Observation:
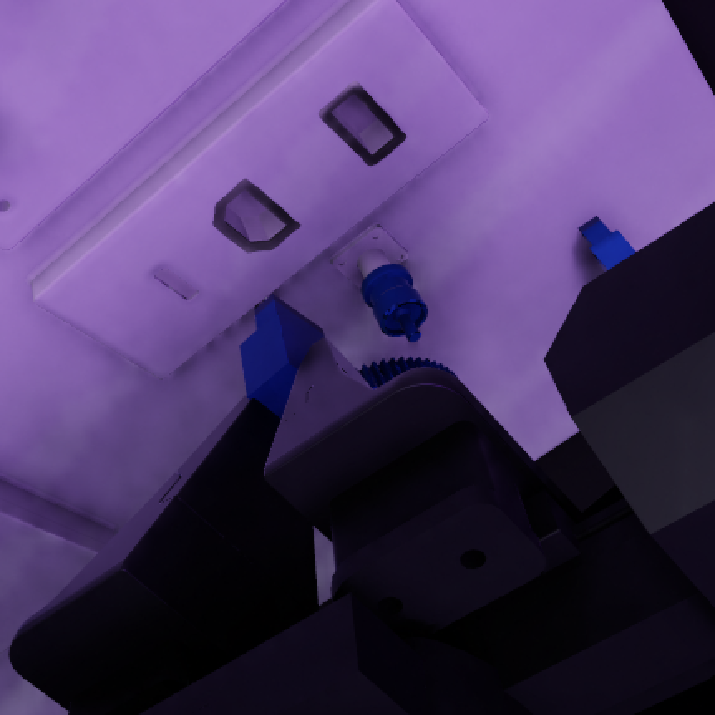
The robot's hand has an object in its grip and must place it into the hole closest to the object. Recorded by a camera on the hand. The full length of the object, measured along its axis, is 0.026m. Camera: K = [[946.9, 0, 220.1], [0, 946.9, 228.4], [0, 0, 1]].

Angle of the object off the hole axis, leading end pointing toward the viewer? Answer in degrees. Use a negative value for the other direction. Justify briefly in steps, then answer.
Leading end at (286, 322)
10 mm back along its center line: (292, 351)
If it were straight, that would be at (299, 353)
The difference has a component of 3.7 px toward the viewer
At about 3.02 px/mm, that's 3.7 / 3.02 = 1.2 mm
Its back end leans asin(1.2 / 10) = 7° that way, so its leading end points away from the viewer
Final answer: -7
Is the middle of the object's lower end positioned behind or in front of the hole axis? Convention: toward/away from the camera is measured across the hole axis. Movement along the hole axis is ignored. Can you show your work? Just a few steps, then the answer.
Leading end at (286, 322), hole at (252, 220)
Gap along the axis ≈ 36.0 mm
Pushed straight in, it lands at (246, 227)
Its miss has a component of 4.0 px away from the viewer
Scale that way ≈ 2.95 px/mm
Offset = 4.0 / 2.95 = 1.4 mm
Final answer: Behind
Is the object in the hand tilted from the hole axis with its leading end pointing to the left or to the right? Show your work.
Leading end at (286, 322)
10 mm back along its center line: (292, 351)
If it were straight, that would be at (299, 353)
The difference has a component of 5.5 px to the left
At about 4.53 px/mm, that's 5.5 / 4.53 = 1.2 mm
Its back end leans asin(1.2 / 10) = 7° that way, so its leading end points to the right
Final answer: Right
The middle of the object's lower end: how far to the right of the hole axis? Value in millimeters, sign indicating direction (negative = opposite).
-2.1
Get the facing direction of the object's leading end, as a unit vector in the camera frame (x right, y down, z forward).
[-0.08, -0.56, 0.83]
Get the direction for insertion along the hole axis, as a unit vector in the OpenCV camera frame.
[-0.23, -0.60, 0.76]
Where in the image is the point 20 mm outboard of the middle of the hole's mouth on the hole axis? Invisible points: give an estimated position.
(273, 270)
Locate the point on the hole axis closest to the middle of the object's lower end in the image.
(293, 314)
